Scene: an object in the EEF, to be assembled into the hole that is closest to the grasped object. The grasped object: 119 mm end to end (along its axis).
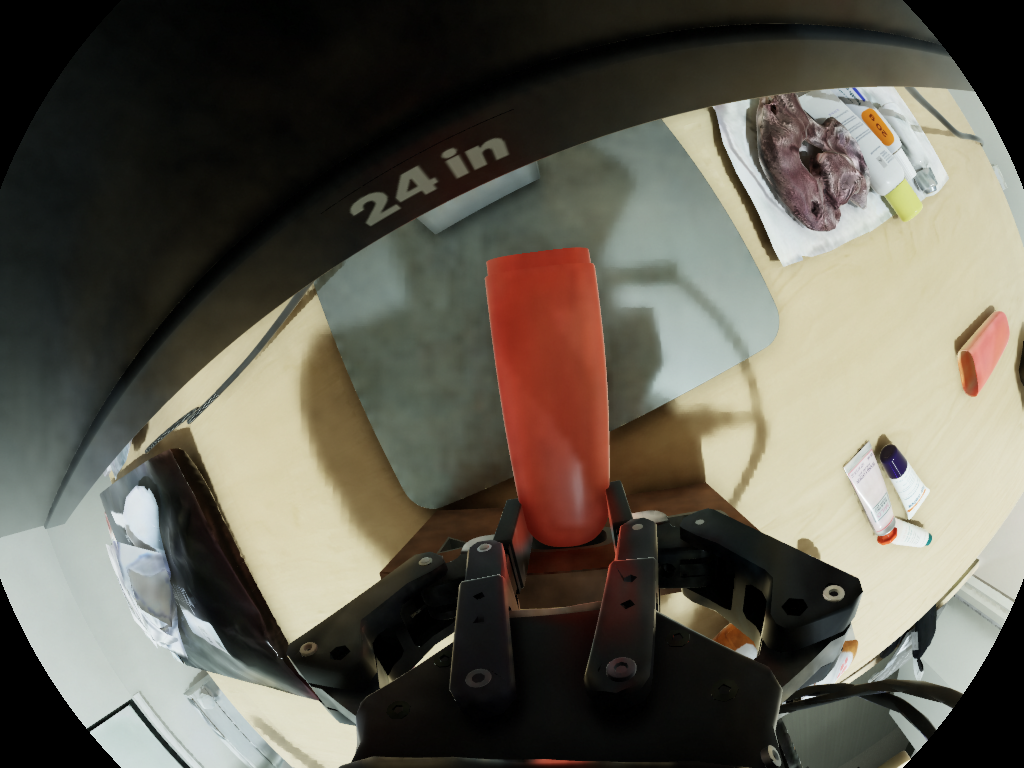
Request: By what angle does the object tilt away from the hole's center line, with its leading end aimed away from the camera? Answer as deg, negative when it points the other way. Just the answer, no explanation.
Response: 3
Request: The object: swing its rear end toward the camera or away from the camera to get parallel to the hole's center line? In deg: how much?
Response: away, 3 deg
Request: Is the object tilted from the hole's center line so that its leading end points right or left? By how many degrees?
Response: left, 1 deg
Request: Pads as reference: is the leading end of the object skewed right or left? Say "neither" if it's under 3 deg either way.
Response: left
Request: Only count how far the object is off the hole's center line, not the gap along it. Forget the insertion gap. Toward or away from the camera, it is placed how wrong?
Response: Too much toward the camera
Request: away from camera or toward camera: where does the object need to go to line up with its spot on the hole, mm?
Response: away from camera, 8.5 mm
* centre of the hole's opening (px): (567, 539)
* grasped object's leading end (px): (568, 542)
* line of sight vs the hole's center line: 64 deg
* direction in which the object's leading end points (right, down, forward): [0.12, 0.99, 0.09]
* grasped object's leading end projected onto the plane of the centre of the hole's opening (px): (568, 547)
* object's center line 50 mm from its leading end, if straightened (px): (556, 430)
